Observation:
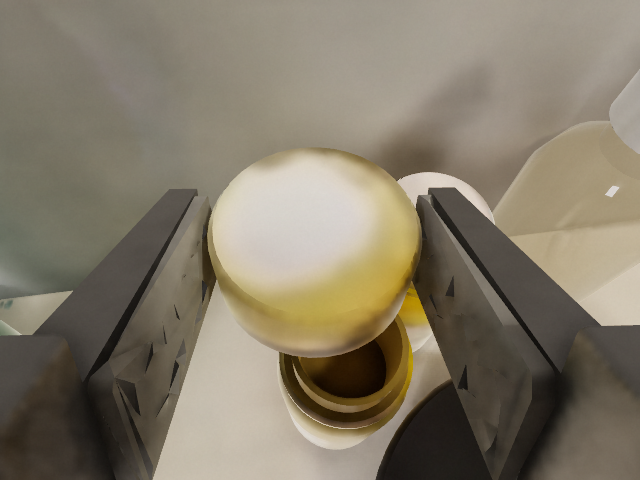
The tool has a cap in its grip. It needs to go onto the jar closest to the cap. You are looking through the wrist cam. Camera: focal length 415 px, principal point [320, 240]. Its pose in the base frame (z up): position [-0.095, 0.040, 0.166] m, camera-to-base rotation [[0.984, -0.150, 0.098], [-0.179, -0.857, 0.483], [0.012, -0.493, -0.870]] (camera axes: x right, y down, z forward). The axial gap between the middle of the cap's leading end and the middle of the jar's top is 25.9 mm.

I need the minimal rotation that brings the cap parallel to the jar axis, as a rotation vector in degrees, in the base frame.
[3, -2, 0]

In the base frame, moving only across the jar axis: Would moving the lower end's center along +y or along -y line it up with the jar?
-y

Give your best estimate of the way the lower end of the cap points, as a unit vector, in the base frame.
[-0.03, -0.06, -1.00]

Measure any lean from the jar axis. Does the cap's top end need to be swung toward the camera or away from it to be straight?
The top end needs to be swung toward the camera.

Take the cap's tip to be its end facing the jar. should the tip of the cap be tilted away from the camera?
yes

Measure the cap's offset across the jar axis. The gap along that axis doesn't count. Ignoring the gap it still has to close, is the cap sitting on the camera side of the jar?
No

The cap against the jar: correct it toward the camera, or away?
toward the camera
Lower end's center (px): [314, 268]
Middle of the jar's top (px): [349, 342]
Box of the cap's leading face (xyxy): [220, 197, 406, 360]
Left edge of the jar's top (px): [290, 334]
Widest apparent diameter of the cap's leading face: 186 px
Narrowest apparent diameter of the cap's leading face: 163 px
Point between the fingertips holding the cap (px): [313, 234]
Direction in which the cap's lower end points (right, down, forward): [-0.03, 0.55, 0.84]
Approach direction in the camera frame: [-0.01, 0.49, 0.87]
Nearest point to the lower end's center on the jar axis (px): [360, 299]
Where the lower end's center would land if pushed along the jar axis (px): [314, 318]
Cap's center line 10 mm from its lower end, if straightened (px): [314, 240]
